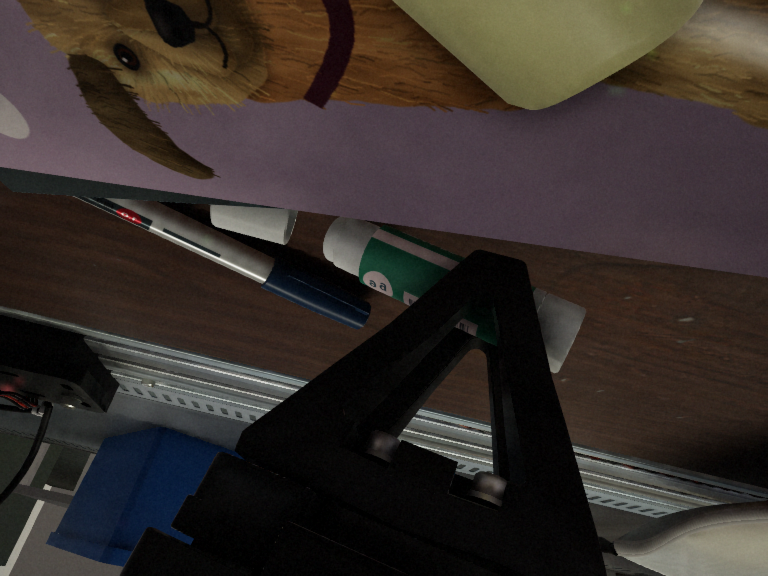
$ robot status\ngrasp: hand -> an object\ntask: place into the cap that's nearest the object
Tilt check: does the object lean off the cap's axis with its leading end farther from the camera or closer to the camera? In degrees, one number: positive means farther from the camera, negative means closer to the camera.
23

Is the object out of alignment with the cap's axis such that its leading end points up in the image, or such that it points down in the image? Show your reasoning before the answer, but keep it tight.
Leading end at (335, 236)
50 mm back along its center line: (483, 302)
If it were straight, that would be at (488, 277)
The difference has a component of 23.7 px down in the image
At about 3.35 px/mm, that's 23.7 / 3.35 = 7.1 mm
Its back end leans asin(7.1 / 50) = 8° that way, so its leading end points up in the image
Answer: up
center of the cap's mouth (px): (293, 212)
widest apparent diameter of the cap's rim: 57 px
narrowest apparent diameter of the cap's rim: 7 px
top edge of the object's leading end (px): (344, 214)
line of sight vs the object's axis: 65°
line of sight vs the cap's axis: 83°
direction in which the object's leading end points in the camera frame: [-0.86, -0.40, 0.31]
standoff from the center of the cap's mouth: 13.1 mm
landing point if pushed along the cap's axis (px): (294, 225)
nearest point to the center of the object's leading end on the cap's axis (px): (337, 224)
